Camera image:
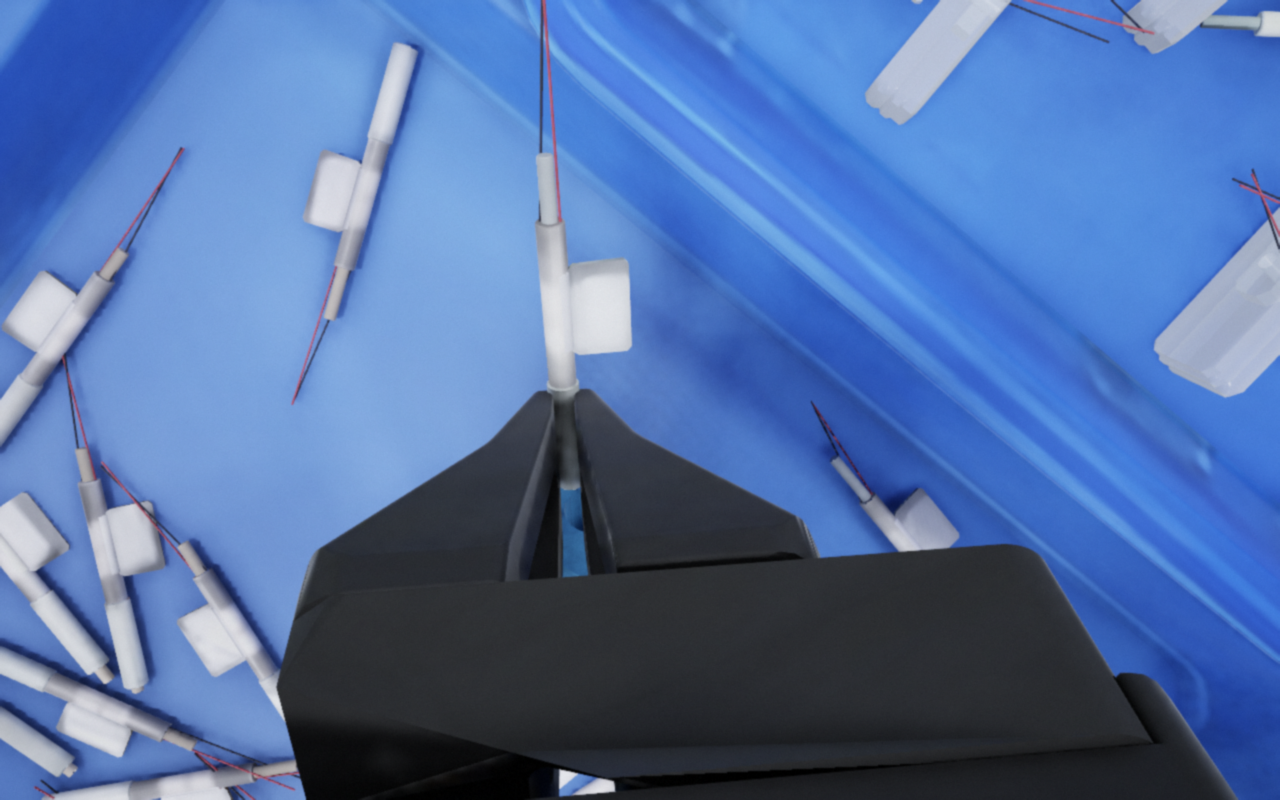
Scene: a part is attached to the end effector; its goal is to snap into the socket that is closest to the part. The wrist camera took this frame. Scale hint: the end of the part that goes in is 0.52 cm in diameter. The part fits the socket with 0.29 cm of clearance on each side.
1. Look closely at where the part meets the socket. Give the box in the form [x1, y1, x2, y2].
[320, 330, 680, 690]
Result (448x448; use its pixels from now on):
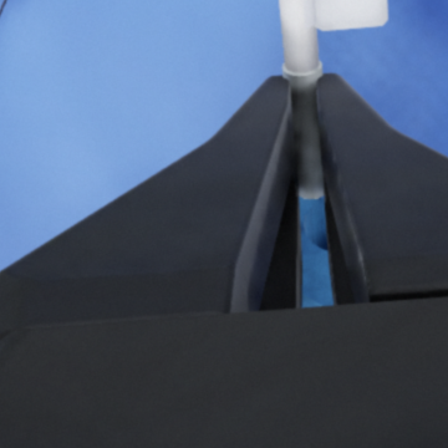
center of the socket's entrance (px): [341, 222]
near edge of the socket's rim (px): [343, 252]
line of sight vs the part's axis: 54°
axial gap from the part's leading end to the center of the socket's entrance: 12 mm
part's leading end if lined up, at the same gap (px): [338, 169]
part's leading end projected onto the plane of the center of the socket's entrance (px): [316, 242]

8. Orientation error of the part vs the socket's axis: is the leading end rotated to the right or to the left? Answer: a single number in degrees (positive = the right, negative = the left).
0

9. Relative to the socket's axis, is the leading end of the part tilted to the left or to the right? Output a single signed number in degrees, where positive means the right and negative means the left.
0

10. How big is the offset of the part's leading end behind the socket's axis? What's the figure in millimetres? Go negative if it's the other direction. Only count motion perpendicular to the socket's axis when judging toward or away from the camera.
-3

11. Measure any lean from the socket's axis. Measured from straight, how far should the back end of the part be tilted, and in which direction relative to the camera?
13°, toward the camera

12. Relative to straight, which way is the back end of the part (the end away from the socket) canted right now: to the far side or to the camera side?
Far side
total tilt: 13°
